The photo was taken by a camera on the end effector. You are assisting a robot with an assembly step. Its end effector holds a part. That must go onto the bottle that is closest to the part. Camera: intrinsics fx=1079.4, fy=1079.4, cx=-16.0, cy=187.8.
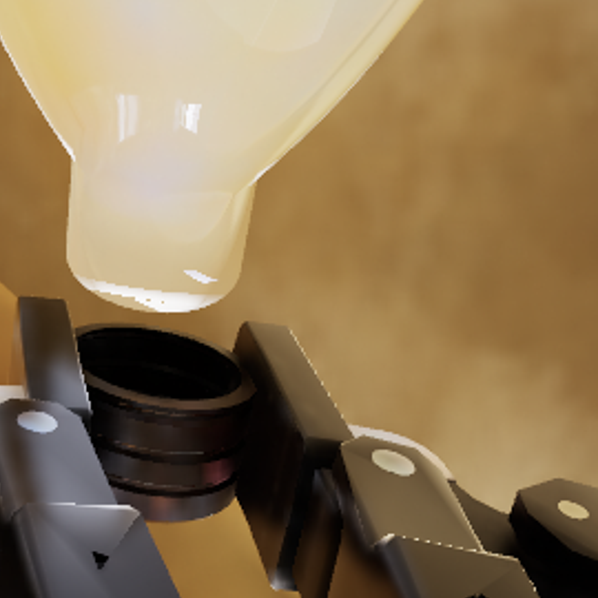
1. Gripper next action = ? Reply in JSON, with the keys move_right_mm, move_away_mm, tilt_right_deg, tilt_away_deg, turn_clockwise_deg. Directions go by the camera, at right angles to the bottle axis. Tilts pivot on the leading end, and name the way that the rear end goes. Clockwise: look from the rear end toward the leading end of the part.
{"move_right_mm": -2.3, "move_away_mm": 7.0, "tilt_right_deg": 2, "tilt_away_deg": 20, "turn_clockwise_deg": 0}
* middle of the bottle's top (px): (152, 256)
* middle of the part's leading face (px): (155, 361)
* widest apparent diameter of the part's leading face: 207 px
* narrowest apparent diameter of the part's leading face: 78 px
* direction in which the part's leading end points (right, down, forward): [0.12, -0.96, -0.26]
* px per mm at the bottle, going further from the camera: 4.1
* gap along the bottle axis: 14 mm
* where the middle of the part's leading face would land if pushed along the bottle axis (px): (165, 288)
